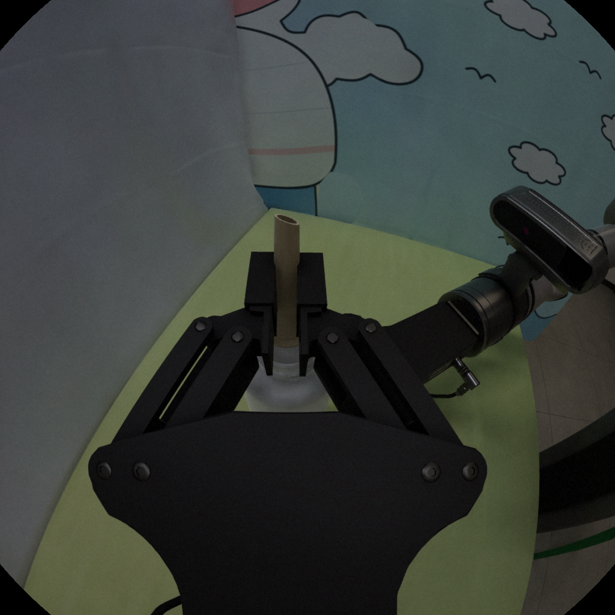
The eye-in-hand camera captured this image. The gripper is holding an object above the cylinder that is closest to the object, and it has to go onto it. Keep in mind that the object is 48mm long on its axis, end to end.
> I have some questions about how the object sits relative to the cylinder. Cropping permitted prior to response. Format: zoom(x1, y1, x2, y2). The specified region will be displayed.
zoom(200, 180, 430, 410)
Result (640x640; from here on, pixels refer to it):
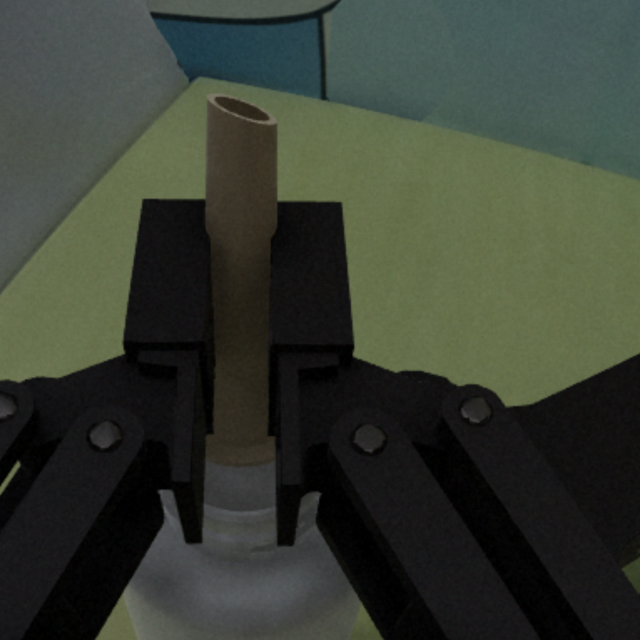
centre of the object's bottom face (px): [241, 399]
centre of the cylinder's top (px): [243, 442]
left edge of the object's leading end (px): [162, 399]
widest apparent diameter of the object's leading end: 157 px
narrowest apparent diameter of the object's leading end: 127 px
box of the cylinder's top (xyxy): [154, 375, 331, 519]
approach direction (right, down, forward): [-0.06, 0.68, 0.73]
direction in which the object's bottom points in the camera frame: [-0.06, 0.63, 0.78]
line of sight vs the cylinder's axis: 36.0°
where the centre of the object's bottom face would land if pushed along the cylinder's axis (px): [241, 404]
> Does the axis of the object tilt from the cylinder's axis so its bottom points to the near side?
no
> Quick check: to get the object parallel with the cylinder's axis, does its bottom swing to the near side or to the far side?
near side
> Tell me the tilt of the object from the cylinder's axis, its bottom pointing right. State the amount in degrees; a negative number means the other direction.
0.3
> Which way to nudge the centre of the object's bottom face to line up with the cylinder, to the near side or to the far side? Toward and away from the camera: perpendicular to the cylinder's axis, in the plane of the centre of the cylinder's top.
near side
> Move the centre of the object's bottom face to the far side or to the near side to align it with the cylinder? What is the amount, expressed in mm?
6.5 mm to the near side
